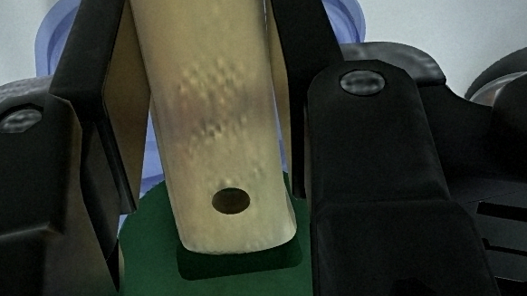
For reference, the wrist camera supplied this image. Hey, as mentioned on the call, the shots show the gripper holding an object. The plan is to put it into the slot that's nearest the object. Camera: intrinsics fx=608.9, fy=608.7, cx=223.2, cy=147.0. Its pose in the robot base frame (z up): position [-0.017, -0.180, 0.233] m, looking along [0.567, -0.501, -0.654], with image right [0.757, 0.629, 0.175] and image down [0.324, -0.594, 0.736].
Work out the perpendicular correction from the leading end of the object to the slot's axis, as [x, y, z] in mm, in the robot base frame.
[-0.2, -0.1, 0.5]
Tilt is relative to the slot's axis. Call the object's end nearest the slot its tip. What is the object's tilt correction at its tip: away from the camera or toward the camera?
The tip needs 5° away from the camera.
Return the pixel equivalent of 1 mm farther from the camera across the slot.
3.5
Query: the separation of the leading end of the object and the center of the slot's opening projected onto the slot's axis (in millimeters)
3 mm
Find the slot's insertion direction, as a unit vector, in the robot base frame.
[0.59, -0.81, 0.00]
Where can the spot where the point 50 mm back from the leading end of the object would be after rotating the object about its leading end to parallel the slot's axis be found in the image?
(265, 90)
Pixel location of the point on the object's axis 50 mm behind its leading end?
(212, 73)
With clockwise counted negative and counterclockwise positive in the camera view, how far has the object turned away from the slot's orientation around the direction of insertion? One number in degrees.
-8°
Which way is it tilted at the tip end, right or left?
right
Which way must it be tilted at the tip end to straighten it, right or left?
left
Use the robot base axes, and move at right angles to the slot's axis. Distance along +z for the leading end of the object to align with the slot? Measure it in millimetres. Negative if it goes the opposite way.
1
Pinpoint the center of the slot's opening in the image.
(239, 254)
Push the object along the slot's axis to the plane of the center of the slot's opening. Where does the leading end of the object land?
(240, 252)
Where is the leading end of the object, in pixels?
(241, 245)
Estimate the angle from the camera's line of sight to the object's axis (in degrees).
40°
